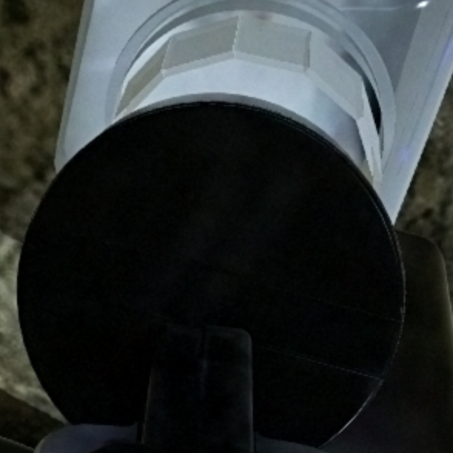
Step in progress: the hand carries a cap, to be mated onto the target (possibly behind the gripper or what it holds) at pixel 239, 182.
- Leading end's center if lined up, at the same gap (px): (227, 260)
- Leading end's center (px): (212, 268)
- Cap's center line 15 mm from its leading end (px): (208, 289)

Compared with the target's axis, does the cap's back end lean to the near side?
Yes

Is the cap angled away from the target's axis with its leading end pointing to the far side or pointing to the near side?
Far side
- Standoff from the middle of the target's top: 26 mm
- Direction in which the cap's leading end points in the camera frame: [0.08, -0.19, 0.98]

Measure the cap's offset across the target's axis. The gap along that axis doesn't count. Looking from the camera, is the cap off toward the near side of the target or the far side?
Far side

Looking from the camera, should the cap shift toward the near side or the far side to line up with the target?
Near side
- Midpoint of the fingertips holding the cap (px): (194, 387)
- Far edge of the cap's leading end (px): (186, 432)
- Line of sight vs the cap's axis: 12°
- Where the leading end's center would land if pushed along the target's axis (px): (225, 190)
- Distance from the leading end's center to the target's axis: 3 mm
